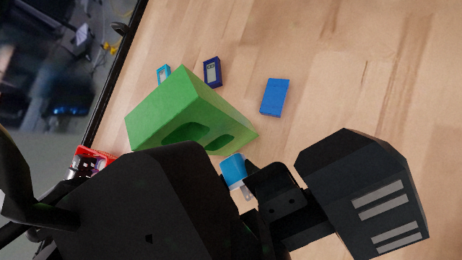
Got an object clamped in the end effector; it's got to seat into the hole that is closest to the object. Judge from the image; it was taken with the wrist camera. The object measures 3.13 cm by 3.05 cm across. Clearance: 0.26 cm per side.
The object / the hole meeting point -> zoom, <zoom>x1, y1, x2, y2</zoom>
<zoom>180, 110, 300, 230</zoom>
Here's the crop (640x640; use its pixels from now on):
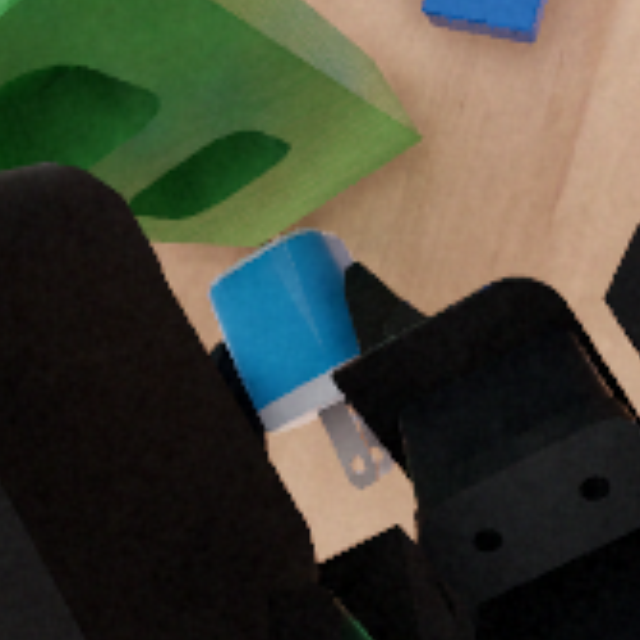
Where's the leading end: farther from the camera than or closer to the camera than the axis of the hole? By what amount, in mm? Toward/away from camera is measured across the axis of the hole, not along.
Hard to tell from this view: somewhere between 2.0 mm farther and 13.0 mm farther. I'd look again from closer, or from another side.
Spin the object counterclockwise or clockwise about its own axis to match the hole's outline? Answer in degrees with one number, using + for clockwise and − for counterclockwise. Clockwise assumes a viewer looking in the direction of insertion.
-2
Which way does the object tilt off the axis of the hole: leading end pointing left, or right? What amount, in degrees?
Right, 1°
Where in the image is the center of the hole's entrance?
(212, 178)
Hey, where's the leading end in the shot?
(272, 257)
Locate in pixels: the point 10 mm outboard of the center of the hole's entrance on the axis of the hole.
(230, 215)
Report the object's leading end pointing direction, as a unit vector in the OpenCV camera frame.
[-0.42, -0.81, 0.41]
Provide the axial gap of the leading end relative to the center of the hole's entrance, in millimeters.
21.5 mm
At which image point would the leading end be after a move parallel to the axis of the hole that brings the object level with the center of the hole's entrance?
(232, 178)
